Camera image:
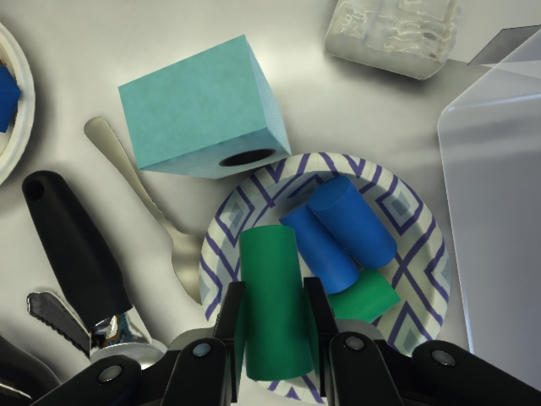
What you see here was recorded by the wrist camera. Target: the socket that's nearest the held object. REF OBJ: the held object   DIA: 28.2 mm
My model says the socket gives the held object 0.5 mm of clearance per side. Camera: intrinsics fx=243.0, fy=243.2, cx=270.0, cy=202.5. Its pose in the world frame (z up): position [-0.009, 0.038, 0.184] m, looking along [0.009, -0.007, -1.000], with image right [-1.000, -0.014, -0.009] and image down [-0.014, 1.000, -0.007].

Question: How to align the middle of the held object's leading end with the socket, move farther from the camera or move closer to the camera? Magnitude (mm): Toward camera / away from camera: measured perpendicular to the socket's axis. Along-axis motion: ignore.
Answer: Unclear from this view: probably between 7.0 mm farther and 19.0 mm farther. A closer look or another angle would help.
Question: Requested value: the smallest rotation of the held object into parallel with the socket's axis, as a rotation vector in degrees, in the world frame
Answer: [-21, -6, 7]
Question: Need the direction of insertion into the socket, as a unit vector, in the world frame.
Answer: [0.26, -0.97, 0.00]
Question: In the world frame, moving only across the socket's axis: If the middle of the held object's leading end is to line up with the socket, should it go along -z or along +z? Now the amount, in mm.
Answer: Can't tell exactly from this view: somewhere between 23.0 mm -z and 11.0 mm -z. I'd look again from closer, or from another side.
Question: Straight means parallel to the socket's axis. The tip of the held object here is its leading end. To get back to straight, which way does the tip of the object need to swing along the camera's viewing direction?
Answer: Toward the camera
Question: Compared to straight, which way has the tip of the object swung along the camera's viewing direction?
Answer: Away from the camera
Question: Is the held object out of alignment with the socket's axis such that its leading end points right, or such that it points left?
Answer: right
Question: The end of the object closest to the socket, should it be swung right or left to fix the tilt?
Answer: It should be swung left.
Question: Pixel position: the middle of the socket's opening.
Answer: [247, 158]
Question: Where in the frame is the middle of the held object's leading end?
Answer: [266, 233]
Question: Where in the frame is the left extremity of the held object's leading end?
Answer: [238, 236]
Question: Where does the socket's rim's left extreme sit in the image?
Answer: [222, 164]
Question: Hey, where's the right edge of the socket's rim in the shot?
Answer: [272, 152]
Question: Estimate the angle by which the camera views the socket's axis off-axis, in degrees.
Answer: 78 degrees
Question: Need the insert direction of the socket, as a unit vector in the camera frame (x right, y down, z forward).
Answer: [-0.24, -0.97, 0.01]
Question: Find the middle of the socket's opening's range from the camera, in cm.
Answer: 14.1 cm
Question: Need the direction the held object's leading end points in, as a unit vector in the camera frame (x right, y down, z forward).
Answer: [-0.11, -0.92, 0.38]
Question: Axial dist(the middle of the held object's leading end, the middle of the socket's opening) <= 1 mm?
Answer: no
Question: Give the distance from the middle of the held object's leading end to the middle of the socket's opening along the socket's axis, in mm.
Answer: 42.4 mm
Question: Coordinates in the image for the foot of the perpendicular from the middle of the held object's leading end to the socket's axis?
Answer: [265, 230]
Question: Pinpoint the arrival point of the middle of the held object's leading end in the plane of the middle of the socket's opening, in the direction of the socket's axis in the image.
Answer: [246, 151]
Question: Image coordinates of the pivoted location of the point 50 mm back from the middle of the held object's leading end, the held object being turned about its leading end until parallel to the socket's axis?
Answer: [290, 330]
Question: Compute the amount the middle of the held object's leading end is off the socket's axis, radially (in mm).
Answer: 15.7 mm
